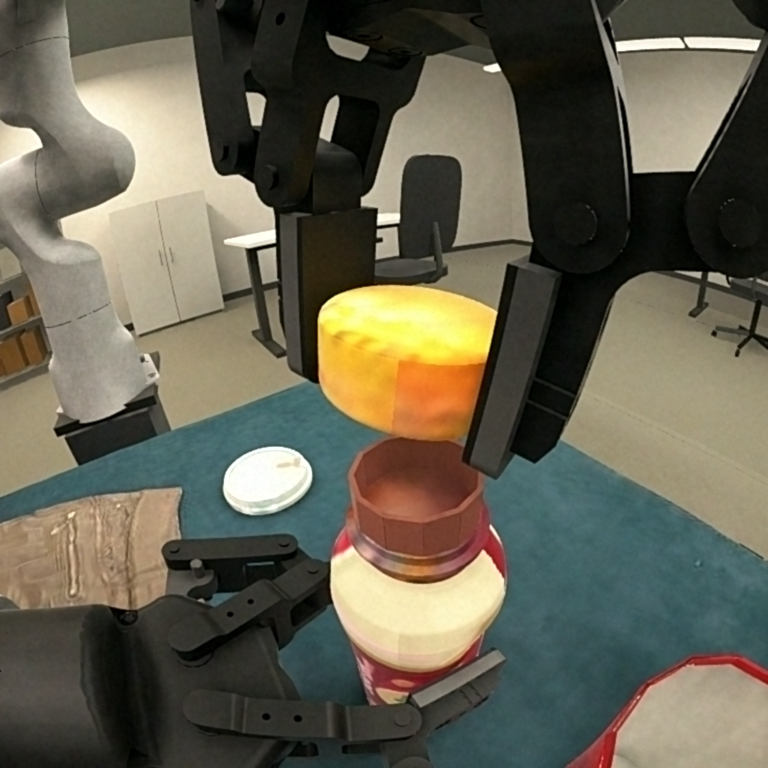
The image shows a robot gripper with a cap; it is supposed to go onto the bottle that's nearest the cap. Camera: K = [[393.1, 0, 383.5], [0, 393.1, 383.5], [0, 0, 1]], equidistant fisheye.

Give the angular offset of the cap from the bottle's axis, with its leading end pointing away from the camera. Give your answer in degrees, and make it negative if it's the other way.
4
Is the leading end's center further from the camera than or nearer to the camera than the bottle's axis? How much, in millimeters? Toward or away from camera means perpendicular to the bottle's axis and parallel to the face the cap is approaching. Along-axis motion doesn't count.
further, 0.4 mm
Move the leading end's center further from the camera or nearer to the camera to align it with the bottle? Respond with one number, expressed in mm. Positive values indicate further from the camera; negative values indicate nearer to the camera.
-0.4
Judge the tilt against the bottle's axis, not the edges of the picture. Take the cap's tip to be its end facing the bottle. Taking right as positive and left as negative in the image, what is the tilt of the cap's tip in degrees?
-9°
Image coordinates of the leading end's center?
[413, 385]
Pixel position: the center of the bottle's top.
[416, 470]
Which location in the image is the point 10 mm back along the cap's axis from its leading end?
[418, 342]
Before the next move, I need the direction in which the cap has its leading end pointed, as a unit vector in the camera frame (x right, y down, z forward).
[-0.07, 0.84, 0.53]
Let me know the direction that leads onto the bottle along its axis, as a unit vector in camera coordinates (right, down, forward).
[0.08, 0.88, 0.47]
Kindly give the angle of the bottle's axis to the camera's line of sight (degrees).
49°
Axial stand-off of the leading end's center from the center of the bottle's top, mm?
23.1 mm
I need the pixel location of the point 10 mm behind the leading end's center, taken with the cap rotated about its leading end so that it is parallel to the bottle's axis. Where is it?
[411, 341]
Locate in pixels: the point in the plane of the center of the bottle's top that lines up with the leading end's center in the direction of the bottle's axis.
[416, 469]
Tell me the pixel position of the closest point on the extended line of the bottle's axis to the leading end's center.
[413, 386]
